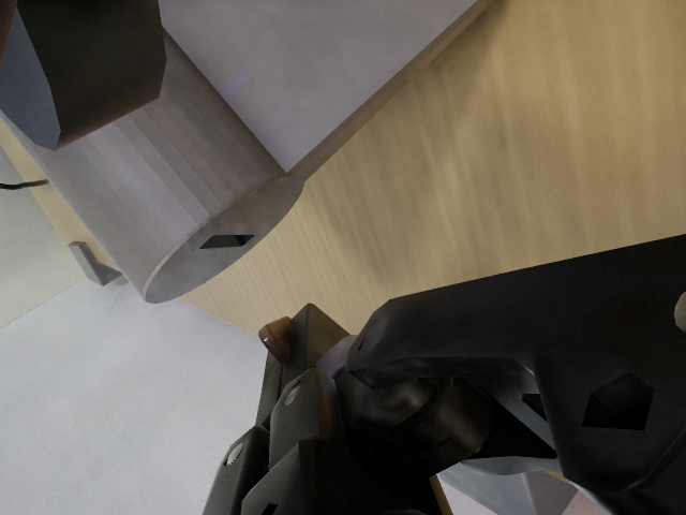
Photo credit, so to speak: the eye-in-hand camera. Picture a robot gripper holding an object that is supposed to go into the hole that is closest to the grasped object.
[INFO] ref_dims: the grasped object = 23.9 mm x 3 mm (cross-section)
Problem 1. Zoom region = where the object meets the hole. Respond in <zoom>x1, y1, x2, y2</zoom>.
<zoom>110, 180, 310, 380</zoom>
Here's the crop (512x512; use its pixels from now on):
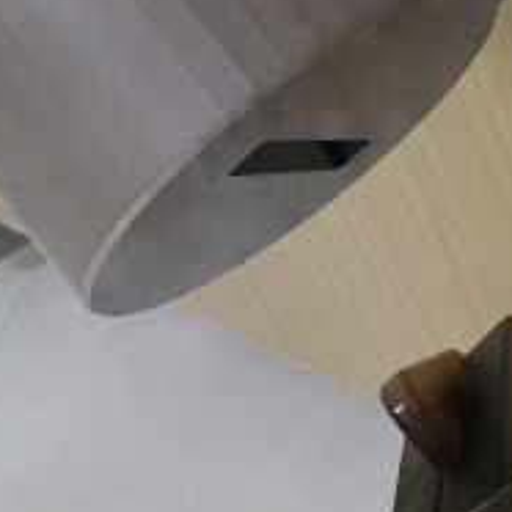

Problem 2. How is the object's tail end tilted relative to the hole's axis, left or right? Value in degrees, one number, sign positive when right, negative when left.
1

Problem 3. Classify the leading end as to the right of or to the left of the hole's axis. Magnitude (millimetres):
Left, 4 mm

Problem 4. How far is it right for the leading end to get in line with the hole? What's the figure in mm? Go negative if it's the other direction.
4

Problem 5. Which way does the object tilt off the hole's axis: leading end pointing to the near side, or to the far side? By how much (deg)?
0 degrees

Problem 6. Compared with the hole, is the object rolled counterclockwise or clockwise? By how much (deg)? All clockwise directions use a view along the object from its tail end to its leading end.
Clockwise, 4 degrees

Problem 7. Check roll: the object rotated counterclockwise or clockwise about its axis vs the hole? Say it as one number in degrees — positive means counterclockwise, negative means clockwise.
-4

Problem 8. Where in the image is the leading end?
(416, 365)

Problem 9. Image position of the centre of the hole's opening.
(305, 156)

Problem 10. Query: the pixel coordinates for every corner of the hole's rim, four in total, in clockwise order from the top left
(224, 176), (262, 141), (372, 139), (340, 168)

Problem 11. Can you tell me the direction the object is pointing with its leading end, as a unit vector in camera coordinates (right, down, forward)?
[-0.65, -0.75, 0.09]

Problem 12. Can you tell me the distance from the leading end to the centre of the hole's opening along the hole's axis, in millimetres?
20 mm

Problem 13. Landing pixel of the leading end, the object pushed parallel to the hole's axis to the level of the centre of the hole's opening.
(270, 186)

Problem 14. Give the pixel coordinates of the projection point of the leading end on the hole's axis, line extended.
(452, 335)
